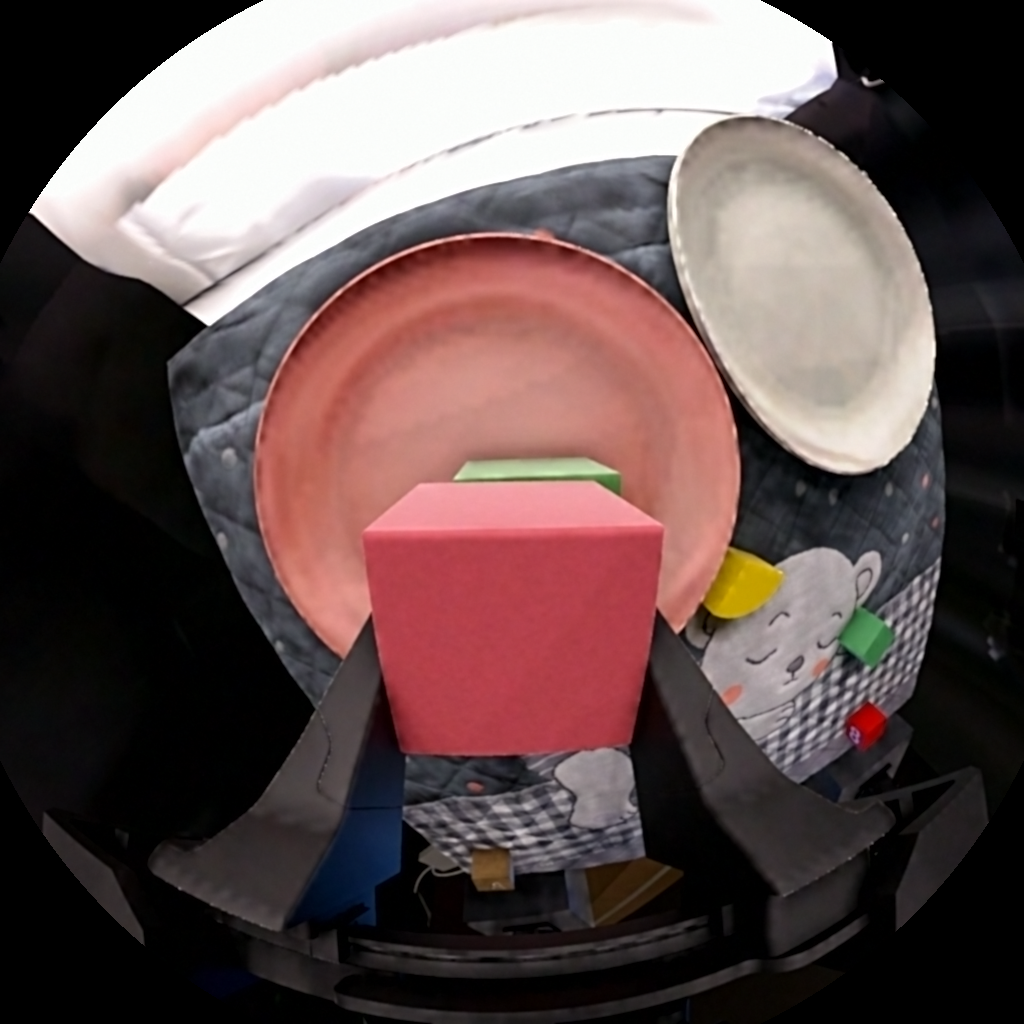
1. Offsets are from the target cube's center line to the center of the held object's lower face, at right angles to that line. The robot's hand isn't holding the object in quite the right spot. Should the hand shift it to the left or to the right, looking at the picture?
It should shift it to the right.
